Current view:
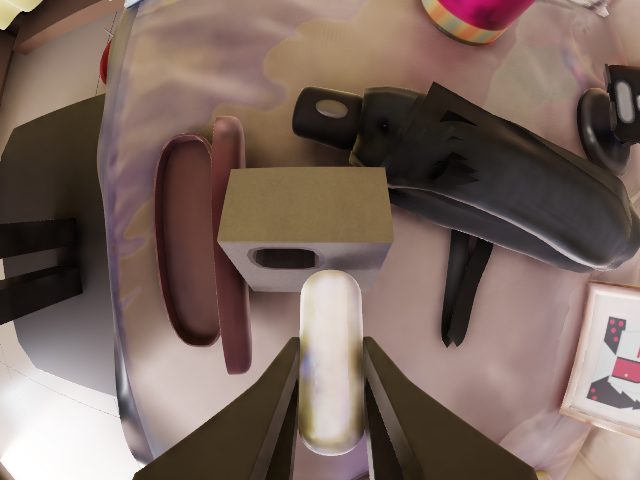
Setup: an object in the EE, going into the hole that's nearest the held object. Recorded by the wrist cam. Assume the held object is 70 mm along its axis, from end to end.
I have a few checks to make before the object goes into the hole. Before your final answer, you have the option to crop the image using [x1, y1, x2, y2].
[160, 170, 470, 480]
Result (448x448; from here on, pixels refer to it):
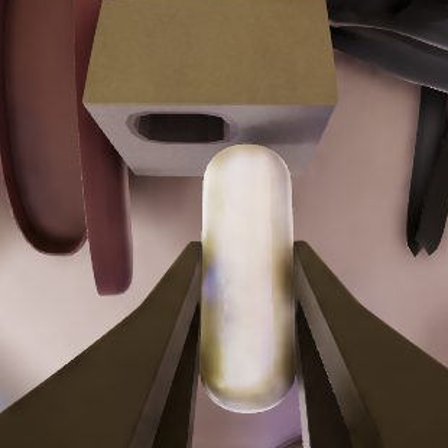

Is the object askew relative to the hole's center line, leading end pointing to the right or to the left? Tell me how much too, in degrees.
0°
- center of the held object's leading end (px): [246, 147]
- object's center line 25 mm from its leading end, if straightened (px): [246, 237]
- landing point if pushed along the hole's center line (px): [246, 138]
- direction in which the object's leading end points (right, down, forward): [0.00, -0.88, 0.47]

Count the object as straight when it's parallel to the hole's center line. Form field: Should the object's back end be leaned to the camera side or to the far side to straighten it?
The back end should be leaned 2° to the far side.
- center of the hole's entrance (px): [182, 129]
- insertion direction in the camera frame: [0.01, -0.90, 0.44]
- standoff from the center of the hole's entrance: 2.9 mm

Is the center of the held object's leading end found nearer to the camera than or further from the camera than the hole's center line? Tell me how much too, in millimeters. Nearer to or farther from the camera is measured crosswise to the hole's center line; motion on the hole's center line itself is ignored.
5.4 mm further

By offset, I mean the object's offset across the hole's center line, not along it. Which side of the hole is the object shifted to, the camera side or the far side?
The far side, 5.4 mm.
